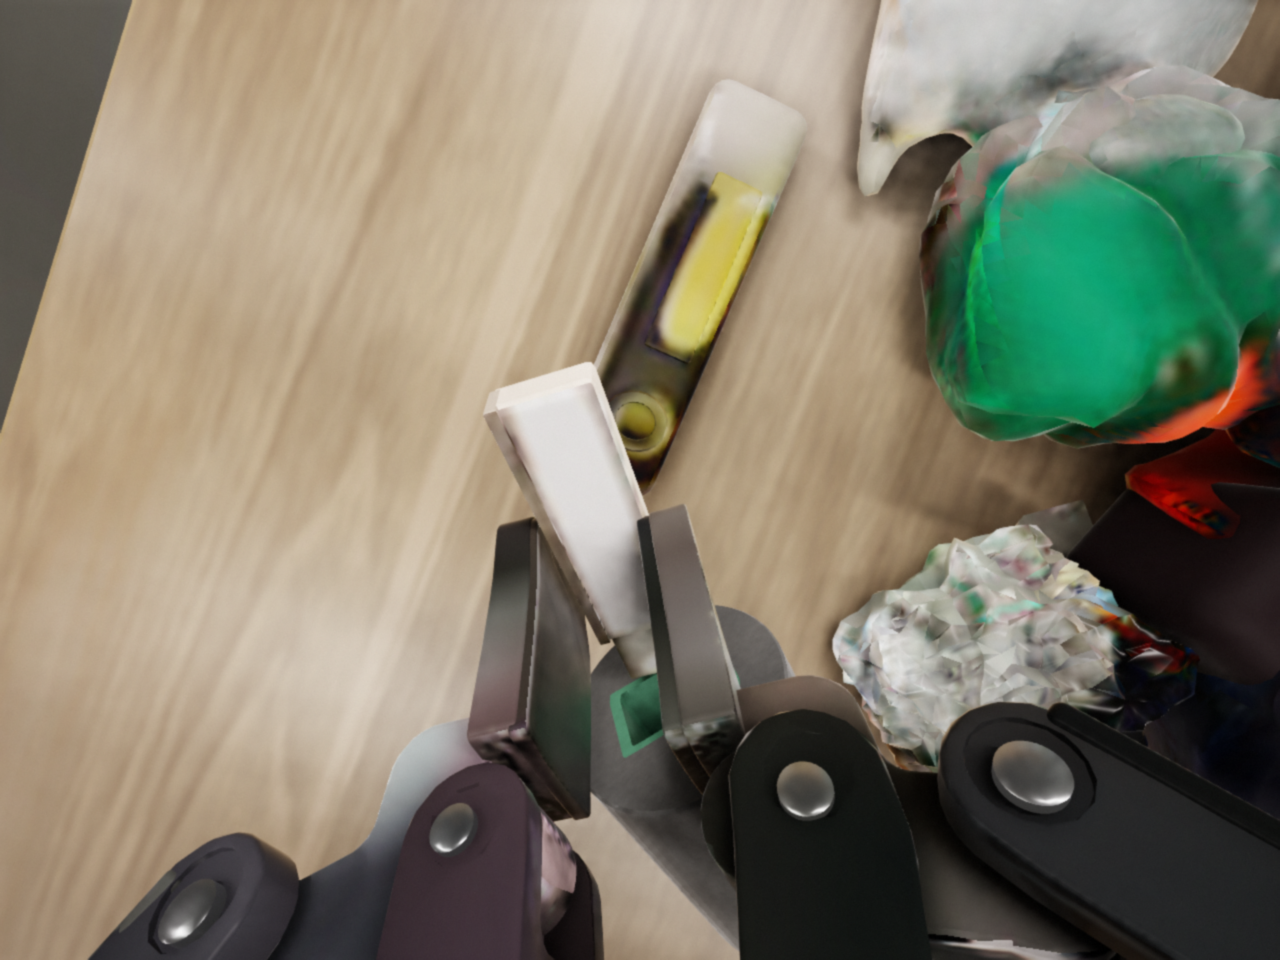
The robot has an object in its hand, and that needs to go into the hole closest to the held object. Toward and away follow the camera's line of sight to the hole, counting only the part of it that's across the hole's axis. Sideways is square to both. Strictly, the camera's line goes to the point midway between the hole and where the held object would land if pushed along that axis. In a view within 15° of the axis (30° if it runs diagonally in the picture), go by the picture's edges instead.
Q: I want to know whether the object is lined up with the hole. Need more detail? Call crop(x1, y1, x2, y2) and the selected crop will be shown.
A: crop(410, 480, 790, 860)
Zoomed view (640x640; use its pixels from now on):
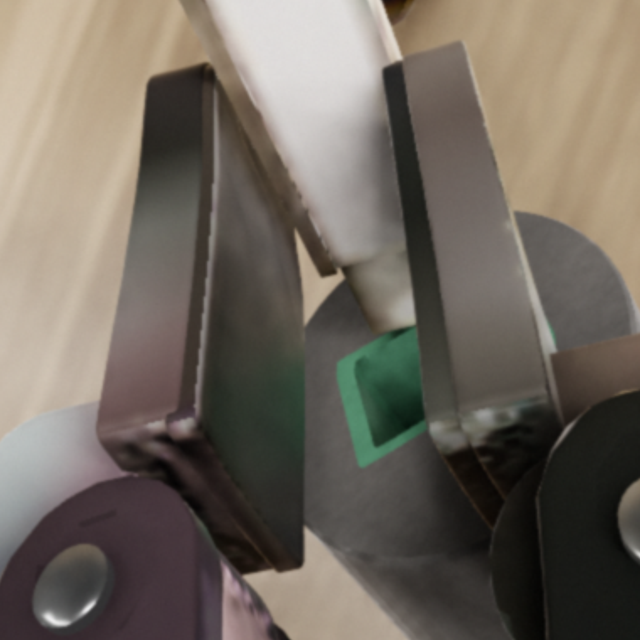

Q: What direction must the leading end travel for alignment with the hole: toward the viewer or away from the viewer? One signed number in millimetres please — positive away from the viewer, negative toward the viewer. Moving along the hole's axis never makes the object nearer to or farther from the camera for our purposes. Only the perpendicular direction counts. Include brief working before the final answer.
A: Leading end at [421, 306], hole at [442, 358]
Gap along the axis ≈ 1.2 mm
Pushed straight in, it lands at [426, 314]
Its miss has a component of 45.1 px away from the viewer
Scale that way ≈ 6.99 px/mm
Offset = 45.1 / 6.99 = 6.5 mm
Answer: -6.5

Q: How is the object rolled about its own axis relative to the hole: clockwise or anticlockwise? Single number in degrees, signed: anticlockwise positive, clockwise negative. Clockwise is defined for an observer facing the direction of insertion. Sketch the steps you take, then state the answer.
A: Across its leading end, its midline runs from [371, 319] to [472, 294]
Matched to the hole, that would run from [373, 328] to [470, 285]
So it's rolled about 12° clockwise
Answer: -12

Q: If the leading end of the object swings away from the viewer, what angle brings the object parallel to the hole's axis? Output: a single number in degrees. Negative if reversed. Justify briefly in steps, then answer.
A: Leading end at [421, 306]
30 mm back along its center line: [336, 108]
If it were straight, that would be at [287, 106]
The difference has a component of 24.4 px toward the viewer
At about 5.52 px/mm, that's 24.4 / 5.52 = 4.4 mm
Its back end leans asin(4.4 / 30) = 8° that way, so its leading end points away from the viewer
Answer: -8

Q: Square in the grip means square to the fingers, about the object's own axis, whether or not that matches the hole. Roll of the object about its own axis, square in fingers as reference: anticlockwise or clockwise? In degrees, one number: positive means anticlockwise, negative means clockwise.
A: 0

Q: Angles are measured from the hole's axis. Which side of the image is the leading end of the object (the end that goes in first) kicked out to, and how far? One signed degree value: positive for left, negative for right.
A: 7°

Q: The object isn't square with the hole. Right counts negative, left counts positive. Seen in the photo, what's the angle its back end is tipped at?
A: -7°

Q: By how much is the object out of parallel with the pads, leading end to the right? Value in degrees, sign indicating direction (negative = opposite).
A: 0

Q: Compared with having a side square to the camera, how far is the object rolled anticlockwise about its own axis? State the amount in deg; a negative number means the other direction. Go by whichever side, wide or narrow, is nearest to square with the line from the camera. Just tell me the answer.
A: -13
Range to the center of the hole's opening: 10.8 cm
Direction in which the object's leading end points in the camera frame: [0.28, 0.78, 0.57]
